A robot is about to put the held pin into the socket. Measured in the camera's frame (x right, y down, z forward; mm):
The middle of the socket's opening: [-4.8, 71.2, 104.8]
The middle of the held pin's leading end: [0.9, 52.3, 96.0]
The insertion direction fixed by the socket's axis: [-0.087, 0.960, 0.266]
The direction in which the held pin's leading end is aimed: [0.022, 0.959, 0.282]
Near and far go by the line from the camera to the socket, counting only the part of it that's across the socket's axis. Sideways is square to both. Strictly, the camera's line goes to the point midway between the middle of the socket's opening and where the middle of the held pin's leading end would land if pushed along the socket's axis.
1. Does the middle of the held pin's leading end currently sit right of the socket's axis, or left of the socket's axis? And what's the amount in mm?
Right, 4 mm
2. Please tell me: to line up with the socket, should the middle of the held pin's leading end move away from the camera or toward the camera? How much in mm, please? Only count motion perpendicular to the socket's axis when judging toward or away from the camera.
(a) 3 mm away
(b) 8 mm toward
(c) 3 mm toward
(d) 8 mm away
a
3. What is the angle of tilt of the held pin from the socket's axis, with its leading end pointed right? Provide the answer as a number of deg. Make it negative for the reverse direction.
6
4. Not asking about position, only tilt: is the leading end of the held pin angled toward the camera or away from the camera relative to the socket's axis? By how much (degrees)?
Away, 1°
